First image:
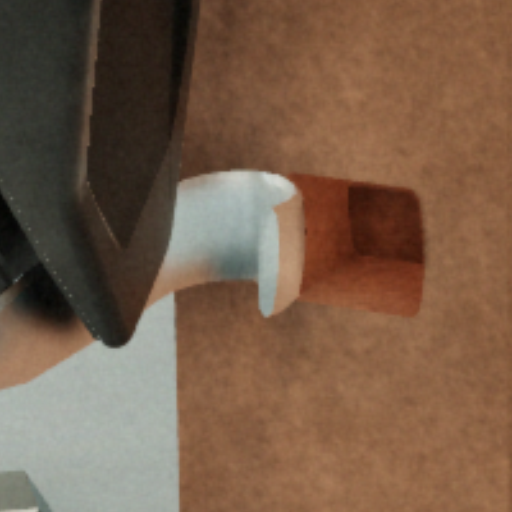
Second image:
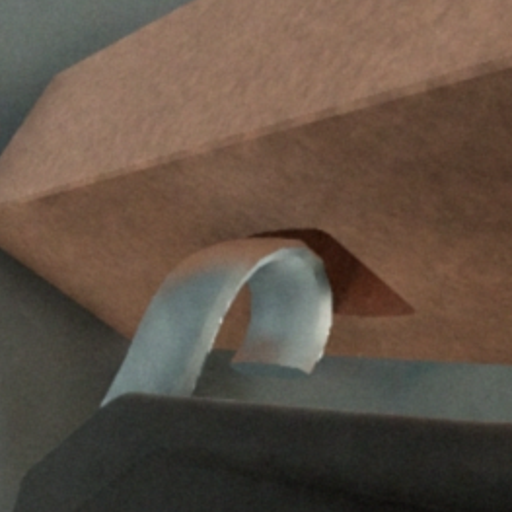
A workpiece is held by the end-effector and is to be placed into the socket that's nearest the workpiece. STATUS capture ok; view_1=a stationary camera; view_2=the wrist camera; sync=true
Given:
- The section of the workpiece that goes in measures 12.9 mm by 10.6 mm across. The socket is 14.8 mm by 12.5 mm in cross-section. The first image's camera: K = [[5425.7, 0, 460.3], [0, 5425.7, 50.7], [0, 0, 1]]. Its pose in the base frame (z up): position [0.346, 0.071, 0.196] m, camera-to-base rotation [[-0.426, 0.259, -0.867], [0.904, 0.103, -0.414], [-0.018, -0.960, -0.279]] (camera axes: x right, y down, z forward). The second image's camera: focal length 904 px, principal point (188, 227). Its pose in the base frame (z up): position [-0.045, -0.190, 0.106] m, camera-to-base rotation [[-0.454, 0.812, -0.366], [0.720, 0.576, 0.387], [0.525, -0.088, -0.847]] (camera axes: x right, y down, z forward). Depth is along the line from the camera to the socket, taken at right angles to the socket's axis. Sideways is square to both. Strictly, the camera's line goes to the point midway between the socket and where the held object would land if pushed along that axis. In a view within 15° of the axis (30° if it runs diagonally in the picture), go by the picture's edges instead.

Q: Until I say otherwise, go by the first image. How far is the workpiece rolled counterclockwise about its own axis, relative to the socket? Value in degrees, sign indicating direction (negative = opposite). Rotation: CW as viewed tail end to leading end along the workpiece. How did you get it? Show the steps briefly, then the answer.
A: Across its leading end, its midline runs from (268, 279) to (274, 170)
Matched to the socket, that would run from (271, 280) to (271, 170)
So it's rolled about 3° clockwise
So: -3
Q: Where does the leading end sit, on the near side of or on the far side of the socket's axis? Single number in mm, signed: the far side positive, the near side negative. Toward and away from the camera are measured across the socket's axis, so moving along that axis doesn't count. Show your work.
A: The first image: leading end at (271, 225), socket at (351, 244)
The second image: leading end at (277, 249), socket at (327, 275)
Let g be the gap along the axis, d the offset away from the first image's camera, and s the offset downward in the first image
s ≈ -5.5 mm
In the first image it looks 5.2 mm out along the axis: 0.53 g + 0.85 d + 0.01 s = 5.2
In the second image it looks -0.2 mm out along the axis: 0.92 g + 0.01 d + 0.39 s = -0.2
Solving: g = 2.1 mm, d = 4.9 mm
So: 4.9
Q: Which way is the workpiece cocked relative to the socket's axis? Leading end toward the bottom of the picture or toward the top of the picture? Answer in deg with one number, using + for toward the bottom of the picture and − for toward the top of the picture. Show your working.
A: Leading end at (271, 225)
30 mm back along its center line: (115, 314)
If it were straight, that would be at (115, 323)
The difference has a component of 7.3 px toward the top of the picture
At about 11.42 px/mm, that's 7.3 / 11.42 = 0.6 mm
Its tail end leans asin(0.6 / 30) = 1° that way, so its leading end points toward the bottom of the picture
So: 1
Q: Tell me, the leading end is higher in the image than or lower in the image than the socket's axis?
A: higher
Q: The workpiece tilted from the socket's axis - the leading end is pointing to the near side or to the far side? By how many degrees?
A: far side, 1 deg
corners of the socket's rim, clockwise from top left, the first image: (278, 170), (423, 190), (424, 319), (281, 298)
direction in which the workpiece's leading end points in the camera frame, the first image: [0.43, -0.23, 0.87]
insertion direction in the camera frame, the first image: [0.43, -0.26, 0.87]
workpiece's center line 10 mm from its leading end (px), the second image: (231, 344)
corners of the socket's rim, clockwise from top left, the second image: (236, 235), (319, 224), (423, 316), (334, 316)
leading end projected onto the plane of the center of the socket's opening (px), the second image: (287, 230)
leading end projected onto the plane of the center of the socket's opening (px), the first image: (281, 218)
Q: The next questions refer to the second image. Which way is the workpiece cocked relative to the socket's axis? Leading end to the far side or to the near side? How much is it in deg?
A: far side, 1 deg
